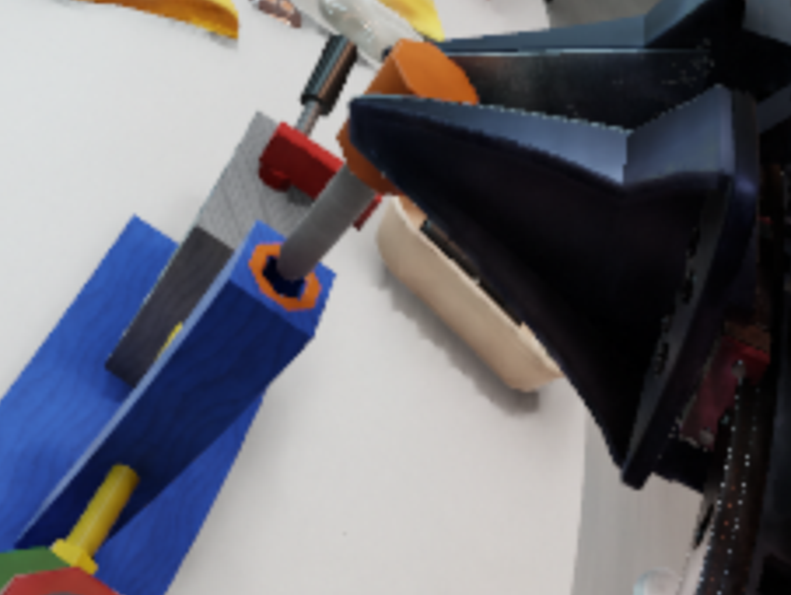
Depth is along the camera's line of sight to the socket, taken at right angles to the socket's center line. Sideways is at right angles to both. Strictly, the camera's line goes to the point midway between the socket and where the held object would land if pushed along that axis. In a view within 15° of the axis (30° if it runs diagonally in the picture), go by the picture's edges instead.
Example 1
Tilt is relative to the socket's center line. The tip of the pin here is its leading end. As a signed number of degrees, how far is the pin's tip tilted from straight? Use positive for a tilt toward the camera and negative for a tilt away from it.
-6.4°

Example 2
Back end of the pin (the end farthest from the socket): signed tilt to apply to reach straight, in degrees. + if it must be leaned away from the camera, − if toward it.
6.4°

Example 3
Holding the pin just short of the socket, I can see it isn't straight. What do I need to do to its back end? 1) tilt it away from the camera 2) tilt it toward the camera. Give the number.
1

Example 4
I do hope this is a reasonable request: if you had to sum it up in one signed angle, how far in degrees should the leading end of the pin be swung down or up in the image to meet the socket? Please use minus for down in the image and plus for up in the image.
-1.9°

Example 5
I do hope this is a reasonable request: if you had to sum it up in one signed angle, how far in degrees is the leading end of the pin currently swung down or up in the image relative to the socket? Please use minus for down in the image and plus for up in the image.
+1.9°
